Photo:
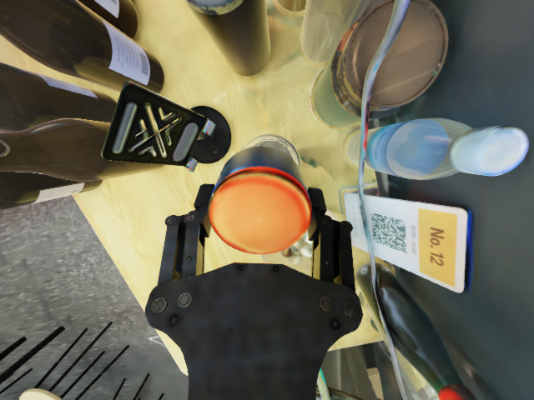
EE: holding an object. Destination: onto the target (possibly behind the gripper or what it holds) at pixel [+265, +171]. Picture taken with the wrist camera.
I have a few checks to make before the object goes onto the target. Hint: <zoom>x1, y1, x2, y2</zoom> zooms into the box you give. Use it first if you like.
<zoom>160, 90, 330, 260</zoom>
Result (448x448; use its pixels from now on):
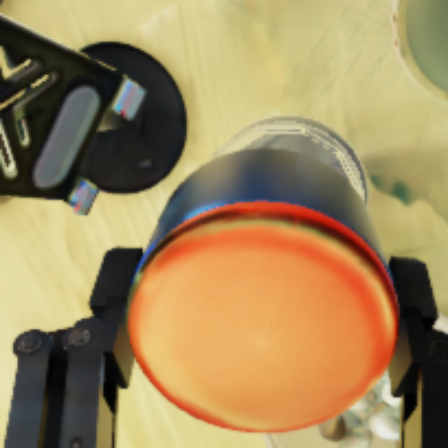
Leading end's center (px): [266, 255]
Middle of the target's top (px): [277, 215]
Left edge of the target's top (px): [192, 214]
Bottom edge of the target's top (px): [277, 298]
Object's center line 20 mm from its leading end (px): [265, 291]
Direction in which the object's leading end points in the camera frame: [-0.01, -0.51, 0.86]
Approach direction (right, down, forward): [0.08, -0.27, 0.96]
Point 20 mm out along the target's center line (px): [271, 224]
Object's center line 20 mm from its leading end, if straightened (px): [258, 272]
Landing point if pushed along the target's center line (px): [273, 242]

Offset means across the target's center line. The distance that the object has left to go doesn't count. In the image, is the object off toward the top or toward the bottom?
Bottom

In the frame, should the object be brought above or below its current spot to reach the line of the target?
Above

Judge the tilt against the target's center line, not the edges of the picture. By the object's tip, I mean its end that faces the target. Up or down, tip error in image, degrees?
Up 15°

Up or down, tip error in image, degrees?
Up 15°

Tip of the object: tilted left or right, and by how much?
Left by 5°

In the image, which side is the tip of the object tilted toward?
Left
